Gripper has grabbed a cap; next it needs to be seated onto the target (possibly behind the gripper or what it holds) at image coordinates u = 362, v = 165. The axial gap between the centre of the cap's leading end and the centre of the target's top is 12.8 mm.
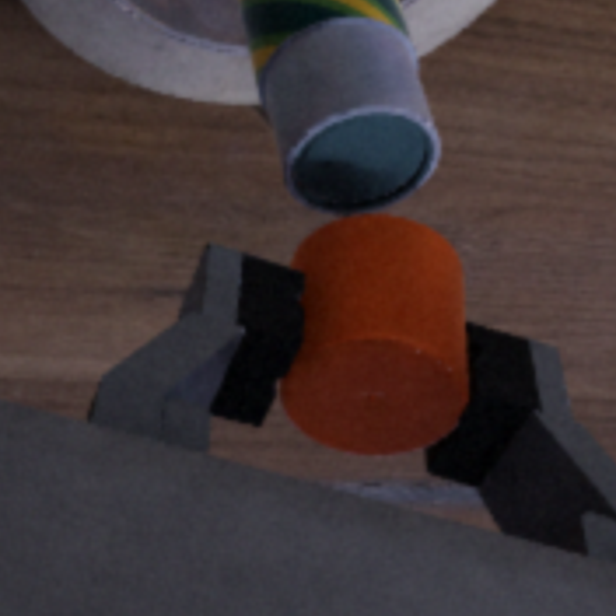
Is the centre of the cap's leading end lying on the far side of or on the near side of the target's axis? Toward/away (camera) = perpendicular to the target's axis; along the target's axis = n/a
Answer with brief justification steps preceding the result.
Leading end at [375, 277], target at [362, 165]
Gap along the axis ≈ 12.8 mm
Pushed straight on, it lands at [358, 213]
Its miss has a component of 45.9 px to the far side
Scale that way ≈ 4.08 px/mm
Offset = 45.9 / 4.08 = 11.2 mm
Answer: Far side

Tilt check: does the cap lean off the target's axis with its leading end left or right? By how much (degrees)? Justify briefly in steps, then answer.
Leading end at [375, 277]
20 mm back along its center line: [373, 378]
If it were straight, that would be at [405, 387]
The difference has a component of 28.4 px left
At about 7.05 px/mm, that's 28.4 / 7.05 = 4.0 mm
Its rear end leans asin(4.0 / 20) = 12° that way, so its leading end points right
Answer: Right, 12 deg

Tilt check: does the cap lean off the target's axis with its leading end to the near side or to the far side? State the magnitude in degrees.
Far side, 10 deg

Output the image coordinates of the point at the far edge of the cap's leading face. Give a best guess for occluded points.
[388, 334]

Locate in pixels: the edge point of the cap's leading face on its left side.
[291, 287]

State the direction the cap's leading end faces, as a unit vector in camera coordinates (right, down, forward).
[0.07, -0.68, 0.73]

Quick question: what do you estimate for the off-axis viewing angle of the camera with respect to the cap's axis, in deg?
46 deg

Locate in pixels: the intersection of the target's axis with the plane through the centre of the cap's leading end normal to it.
[380, 229]
